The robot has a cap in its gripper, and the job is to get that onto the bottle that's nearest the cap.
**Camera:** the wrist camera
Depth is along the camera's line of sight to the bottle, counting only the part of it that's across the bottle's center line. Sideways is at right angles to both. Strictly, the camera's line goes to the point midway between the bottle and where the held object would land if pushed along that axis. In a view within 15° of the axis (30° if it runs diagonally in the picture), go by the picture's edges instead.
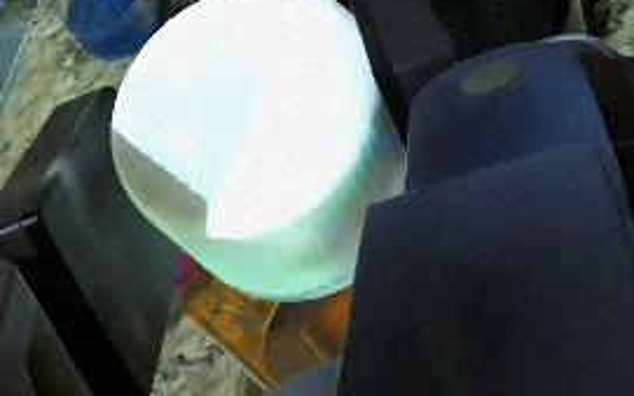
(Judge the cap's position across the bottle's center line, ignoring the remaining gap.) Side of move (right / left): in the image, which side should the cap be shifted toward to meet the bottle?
Left

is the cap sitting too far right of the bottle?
yes

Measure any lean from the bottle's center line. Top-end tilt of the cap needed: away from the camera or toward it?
The top end needs tilting 18° away from the camera.
